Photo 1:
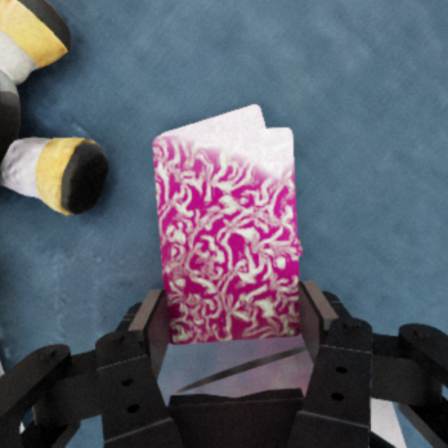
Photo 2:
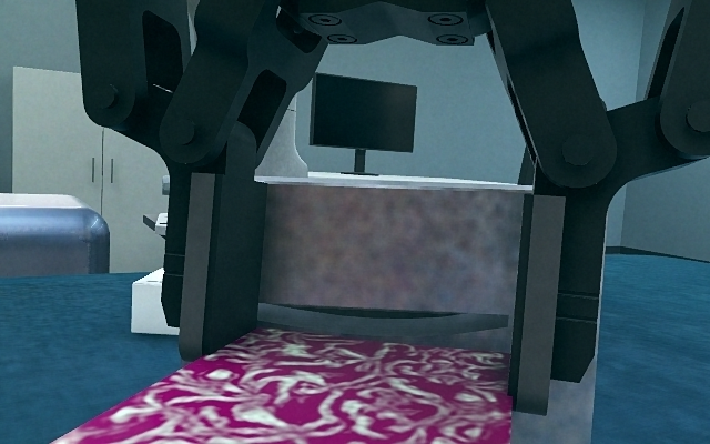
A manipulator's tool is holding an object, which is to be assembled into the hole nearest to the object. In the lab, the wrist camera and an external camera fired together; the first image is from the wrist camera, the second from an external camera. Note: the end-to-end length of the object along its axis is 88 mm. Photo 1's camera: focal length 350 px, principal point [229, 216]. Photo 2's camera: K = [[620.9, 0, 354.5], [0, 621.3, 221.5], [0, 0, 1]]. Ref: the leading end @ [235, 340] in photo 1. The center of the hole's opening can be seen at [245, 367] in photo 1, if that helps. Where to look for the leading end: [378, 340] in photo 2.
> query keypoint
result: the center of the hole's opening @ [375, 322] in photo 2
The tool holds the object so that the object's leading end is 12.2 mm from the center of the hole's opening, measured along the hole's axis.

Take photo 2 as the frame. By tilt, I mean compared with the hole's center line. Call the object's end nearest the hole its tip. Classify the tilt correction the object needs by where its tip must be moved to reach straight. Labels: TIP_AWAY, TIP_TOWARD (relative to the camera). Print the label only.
TIP_TOWARD
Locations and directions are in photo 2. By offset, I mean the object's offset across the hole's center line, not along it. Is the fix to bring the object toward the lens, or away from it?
Toward the lens, 0.8 mm.
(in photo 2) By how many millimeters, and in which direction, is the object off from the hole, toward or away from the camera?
0.8 mm away from the camera
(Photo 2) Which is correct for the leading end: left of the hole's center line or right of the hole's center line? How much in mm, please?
Right, 0.2 mm
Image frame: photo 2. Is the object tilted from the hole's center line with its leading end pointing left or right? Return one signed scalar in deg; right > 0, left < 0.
15
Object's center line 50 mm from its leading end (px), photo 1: [227, 224]
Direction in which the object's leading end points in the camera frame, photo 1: [0.06, 0.99, 0.08]
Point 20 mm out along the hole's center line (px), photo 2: [379, 347]
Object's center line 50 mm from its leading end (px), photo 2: [299, 437]
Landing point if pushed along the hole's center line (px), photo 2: [376, 325]
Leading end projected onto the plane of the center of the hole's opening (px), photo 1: [244, 366]
